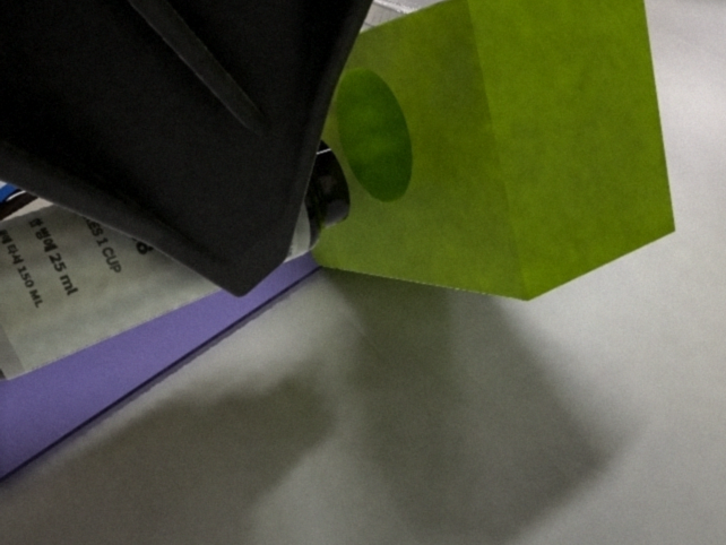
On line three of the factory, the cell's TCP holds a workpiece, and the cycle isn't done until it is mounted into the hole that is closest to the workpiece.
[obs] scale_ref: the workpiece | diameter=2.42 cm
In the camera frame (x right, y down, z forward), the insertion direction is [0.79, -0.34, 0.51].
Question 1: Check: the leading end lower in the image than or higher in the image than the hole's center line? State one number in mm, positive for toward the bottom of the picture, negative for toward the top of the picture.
5.5
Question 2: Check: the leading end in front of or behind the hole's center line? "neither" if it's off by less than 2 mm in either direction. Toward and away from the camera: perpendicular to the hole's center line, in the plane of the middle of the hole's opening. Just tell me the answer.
Behind
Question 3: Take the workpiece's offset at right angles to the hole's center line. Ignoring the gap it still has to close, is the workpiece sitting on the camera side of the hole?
No
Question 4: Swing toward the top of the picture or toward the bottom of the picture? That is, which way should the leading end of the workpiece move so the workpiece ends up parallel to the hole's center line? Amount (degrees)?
Down, 4°
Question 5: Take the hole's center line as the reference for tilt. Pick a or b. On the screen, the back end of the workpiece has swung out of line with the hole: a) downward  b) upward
a
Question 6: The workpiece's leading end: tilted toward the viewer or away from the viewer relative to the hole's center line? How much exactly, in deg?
Toward, 1°
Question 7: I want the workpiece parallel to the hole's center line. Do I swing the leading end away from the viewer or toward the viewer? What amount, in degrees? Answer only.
Away, 1°
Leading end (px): (325, 179)
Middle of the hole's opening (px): (372, 137)
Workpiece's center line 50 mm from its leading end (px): (74, 274)
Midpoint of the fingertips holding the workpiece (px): (231, 229)
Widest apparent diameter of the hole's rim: 139 px
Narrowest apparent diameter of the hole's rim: 68 px
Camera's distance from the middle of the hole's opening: 15.5 cm
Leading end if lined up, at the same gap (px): (324, 150)
